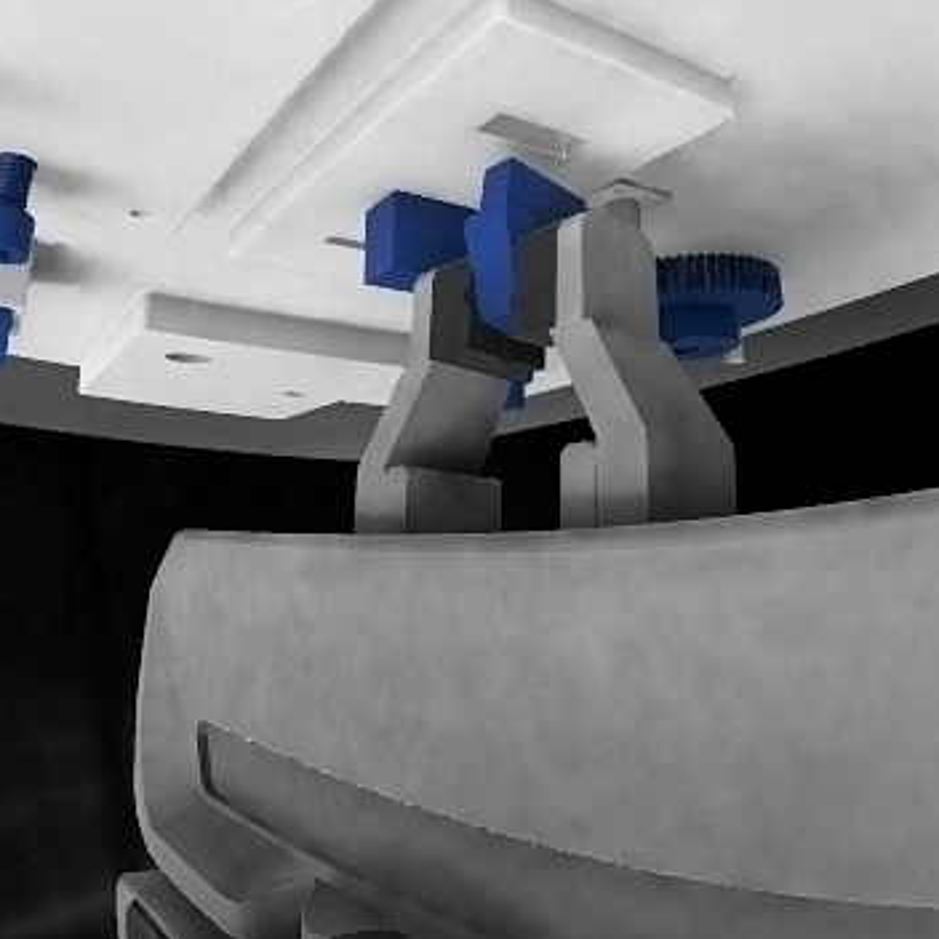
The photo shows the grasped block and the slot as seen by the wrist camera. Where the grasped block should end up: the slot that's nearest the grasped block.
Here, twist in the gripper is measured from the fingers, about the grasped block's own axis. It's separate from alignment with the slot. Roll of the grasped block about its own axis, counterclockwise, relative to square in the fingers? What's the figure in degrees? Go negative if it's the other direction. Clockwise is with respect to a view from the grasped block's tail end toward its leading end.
2
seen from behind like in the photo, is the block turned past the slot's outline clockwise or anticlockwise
clockwise
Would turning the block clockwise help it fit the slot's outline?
No.
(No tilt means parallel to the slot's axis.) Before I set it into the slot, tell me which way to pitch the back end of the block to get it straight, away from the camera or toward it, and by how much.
Away from the camera by 8°
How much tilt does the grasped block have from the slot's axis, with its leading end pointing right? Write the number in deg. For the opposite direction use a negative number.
7
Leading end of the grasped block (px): [536, 186]
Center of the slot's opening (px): [534, 137]
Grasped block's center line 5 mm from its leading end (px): [534, 211]
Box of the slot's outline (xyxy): [475, 113, 592, 158]
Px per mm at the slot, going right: 5.8
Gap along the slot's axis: 8 mm
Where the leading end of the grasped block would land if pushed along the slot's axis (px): [534, 146]
